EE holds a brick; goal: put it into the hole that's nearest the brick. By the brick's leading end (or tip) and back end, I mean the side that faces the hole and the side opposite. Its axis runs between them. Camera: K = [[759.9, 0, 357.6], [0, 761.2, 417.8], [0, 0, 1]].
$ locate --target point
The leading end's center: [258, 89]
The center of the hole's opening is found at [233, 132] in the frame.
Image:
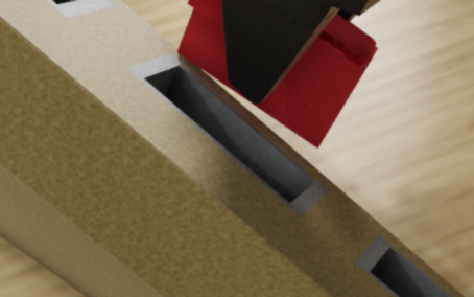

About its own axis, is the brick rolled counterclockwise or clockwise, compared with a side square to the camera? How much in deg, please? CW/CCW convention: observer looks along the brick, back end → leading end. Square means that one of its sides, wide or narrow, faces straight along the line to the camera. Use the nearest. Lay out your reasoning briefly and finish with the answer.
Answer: Across its leading end, its midline runs from [187, 41] to [325, 136]
Square to the camera, that would run from [184, 44] to [327, 132]
So it's rolled about 6° clockwise
Answer: clockwise, 6°
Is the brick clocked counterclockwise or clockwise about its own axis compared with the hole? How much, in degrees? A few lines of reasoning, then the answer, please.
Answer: Across its leading end, its midline runs from [187, 41] to [325, 136]
Matched to the hole, that would run from [195, 35] to [319, 142]
So it's rolled about 11° counterclockwise
Answer: counterclockwise, 11°
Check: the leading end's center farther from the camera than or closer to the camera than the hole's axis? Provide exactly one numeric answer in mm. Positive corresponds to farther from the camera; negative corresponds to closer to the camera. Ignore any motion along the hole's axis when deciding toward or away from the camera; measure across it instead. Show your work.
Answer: Leading end at [258, 89], hole at [233, 132]
Gap along the axis ≈ 1.7 mm
Pushed straight in, it lands at [255, 94]
Its miss has a component of 44.2 px farther from the camera
Scale that way ≈ 1.62 px/mm
Offset = 44.2 / 1.62 = 27.3 mm
Answer: 27.3
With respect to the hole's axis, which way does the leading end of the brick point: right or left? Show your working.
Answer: Leading end at [258, 89]
10 mm back along its center line: [271, 62]
If it were straight, that would be at [273, 61]
The difference has a component of 1.5 px left
At about 3.61 px/mm, that's 1.5 / 3.61 = 0.4 mm
Its back end leans asin(0.4 / 10) = 2° that way, so its leading end points right
Answer: right
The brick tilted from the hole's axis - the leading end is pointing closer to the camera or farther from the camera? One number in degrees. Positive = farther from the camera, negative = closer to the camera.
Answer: 7
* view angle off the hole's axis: 61°
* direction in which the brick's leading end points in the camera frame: [-0.49, 0.48, 0.73]
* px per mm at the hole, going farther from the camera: 1.8
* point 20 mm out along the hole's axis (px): [266, 72]
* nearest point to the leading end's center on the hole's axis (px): [236, 127]
